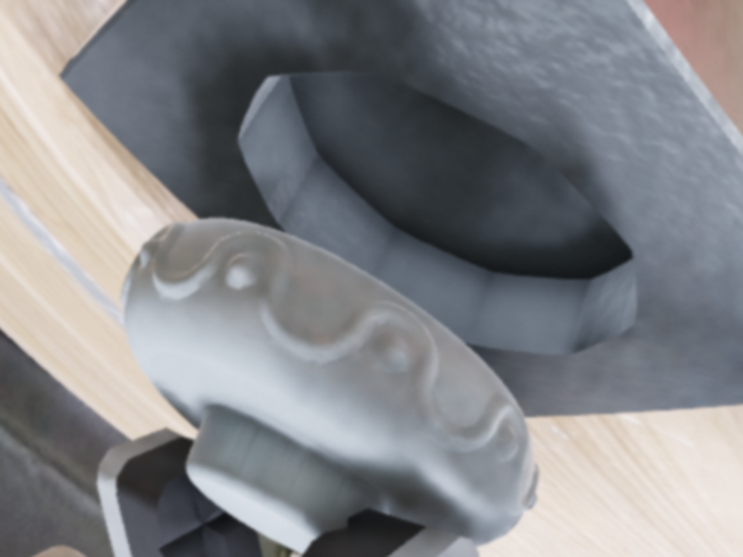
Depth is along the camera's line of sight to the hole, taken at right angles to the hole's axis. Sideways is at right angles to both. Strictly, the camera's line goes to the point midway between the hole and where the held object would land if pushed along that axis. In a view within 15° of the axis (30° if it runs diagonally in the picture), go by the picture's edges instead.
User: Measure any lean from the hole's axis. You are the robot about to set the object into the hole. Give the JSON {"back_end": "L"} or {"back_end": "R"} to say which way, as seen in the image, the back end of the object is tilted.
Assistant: {"back_end": "L"}
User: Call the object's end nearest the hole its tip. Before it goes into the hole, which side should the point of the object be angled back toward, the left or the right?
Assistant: It should be angled back toward the left.
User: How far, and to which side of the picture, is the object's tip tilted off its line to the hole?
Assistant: 3° to the right
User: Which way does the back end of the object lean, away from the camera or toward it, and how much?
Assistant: Toward the camera, 2 degrees.
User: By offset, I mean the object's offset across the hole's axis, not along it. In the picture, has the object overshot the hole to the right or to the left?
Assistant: It has overshot to the left.
